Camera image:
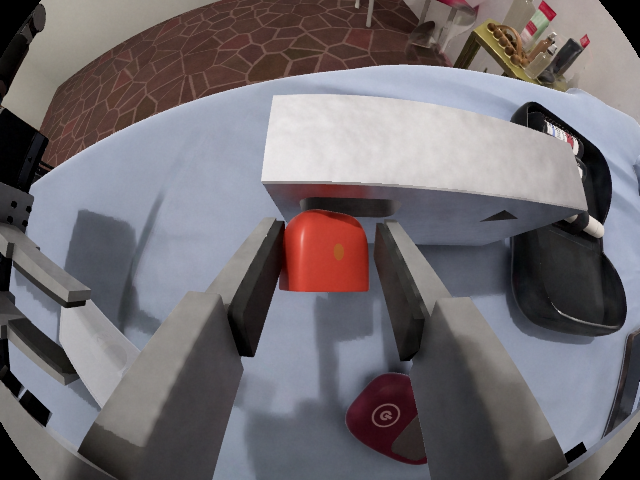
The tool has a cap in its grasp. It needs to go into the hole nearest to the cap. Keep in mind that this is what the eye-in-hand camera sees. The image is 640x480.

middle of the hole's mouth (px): (349, 208)
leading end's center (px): (326, 214)
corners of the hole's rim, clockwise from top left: (297, 196), (406, 200), (390, 218), (303, 215)
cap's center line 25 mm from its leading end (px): (324, 289)
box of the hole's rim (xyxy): [297, 196, 406, 218]
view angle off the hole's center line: 73°
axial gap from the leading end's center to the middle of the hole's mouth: 2.3 mm
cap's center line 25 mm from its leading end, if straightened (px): (324, 289)
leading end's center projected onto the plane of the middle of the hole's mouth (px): (326, 207)
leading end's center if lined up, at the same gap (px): (349, 214)
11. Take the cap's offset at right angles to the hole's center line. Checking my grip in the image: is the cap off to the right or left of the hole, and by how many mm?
Left, 8.0 mm
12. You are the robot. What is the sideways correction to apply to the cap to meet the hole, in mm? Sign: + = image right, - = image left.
+8.0 mm
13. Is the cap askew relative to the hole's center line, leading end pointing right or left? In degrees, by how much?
0°
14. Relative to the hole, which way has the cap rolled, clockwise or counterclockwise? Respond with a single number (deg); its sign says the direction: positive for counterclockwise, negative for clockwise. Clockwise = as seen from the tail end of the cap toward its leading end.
-30
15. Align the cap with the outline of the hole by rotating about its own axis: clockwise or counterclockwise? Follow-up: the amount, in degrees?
counterclockwise, 30°
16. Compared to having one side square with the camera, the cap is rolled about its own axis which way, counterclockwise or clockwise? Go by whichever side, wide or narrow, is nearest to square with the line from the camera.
clockwise
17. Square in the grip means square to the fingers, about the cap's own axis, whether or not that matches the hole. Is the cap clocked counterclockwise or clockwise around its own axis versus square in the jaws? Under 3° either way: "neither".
clockwise
